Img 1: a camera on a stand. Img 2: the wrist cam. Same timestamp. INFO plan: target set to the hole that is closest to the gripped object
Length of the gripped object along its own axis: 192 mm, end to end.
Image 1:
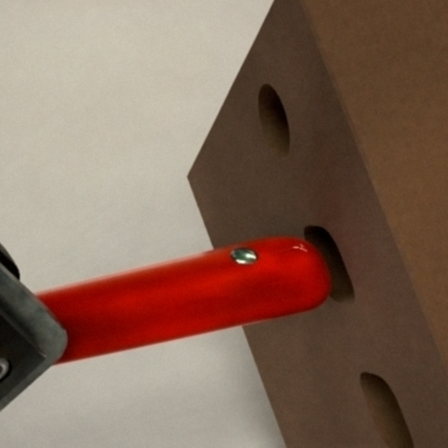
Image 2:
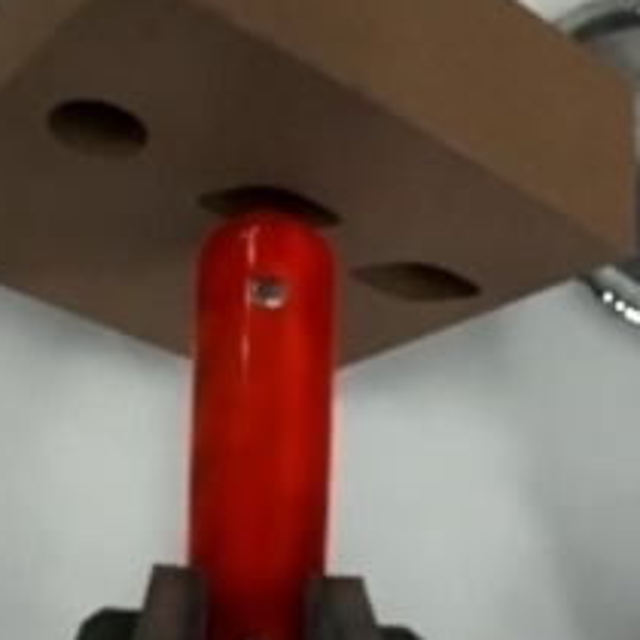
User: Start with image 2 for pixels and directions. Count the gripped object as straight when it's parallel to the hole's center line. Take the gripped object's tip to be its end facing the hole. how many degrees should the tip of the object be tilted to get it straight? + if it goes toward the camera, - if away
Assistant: +6°

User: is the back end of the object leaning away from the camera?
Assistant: no

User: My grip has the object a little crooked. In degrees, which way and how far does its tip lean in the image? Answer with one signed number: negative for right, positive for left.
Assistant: 5°
